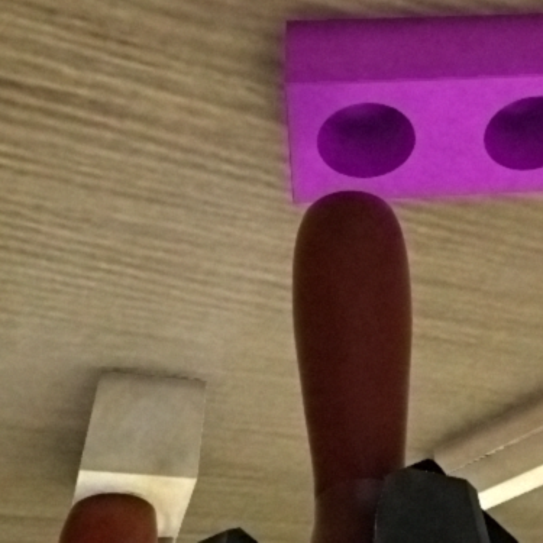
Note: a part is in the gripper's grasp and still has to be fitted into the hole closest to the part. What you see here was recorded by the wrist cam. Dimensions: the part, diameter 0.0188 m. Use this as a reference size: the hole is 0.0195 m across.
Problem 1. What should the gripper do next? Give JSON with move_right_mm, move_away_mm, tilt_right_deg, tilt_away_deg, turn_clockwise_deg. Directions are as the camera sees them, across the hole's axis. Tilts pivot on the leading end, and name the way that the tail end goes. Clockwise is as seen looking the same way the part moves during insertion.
{"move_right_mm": 4.3, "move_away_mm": 3.0, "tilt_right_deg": 1, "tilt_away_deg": 1, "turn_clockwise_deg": 0}
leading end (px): [349, 223]
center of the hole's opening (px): [366, 141]
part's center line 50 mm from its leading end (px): [361, 511]
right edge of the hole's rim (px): [415, 137]
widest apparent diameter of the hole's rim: 99 px
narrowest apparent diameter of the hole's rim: 75 px
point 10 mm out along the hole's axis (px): [369, 176]
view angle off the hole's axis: 41°
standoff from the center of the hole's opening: 24.5 mm
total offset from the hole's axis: 5.2 mm
